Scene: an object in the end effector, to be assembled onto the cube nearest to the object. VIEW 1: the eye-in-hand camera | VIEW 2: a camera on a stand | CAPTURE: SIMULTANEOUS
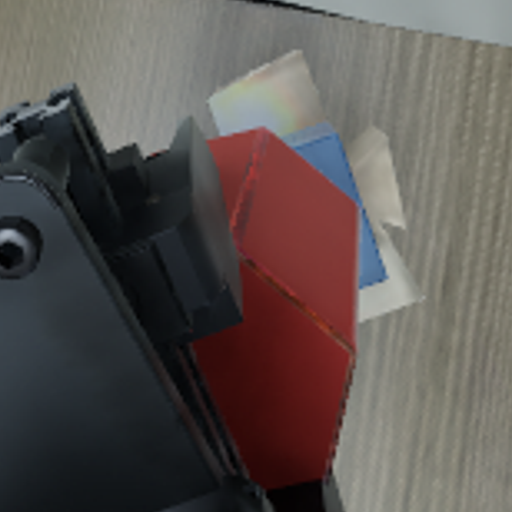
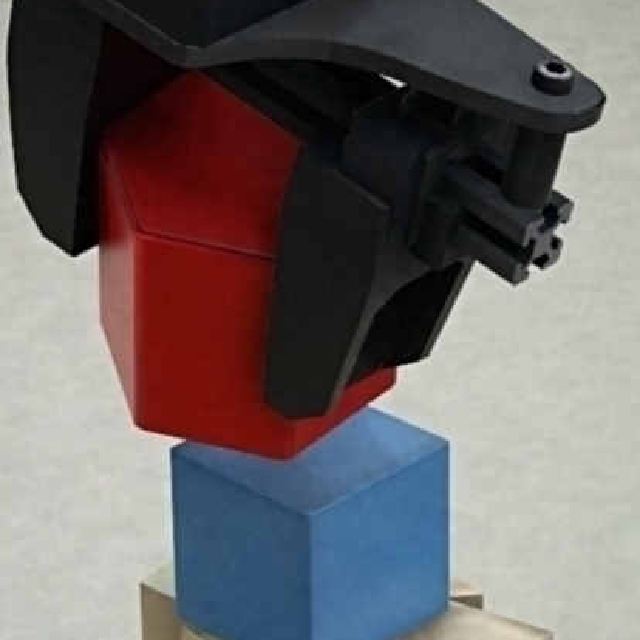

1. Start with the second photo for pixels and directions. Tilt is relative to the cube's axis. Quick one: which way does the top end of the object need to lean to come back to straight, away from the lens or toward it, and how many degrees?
Away from the lens, 19°

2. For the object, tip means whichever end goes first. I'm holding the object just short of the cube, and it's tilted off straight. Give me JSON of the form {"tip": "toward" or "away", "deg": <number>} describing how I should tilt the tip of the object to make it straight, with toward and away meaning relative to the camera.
{"tip": "toward", "deg": 19}

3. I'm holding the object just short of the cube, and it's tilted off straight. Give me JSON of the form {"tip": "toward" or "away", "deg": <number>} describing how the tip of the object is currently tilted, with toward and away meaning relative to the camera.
{"tip": "away", "deg": 19}

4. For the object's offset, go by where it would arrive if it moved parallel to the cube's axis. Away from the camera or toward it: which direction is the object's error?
Toward the camera.

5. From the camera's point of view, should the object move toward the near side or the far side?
Toward the far side.

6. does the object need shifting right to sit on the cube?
yes

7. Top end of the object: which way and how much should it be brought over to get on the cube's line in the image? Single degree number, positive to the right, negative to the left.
-2°

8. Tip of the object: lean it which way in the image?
Right
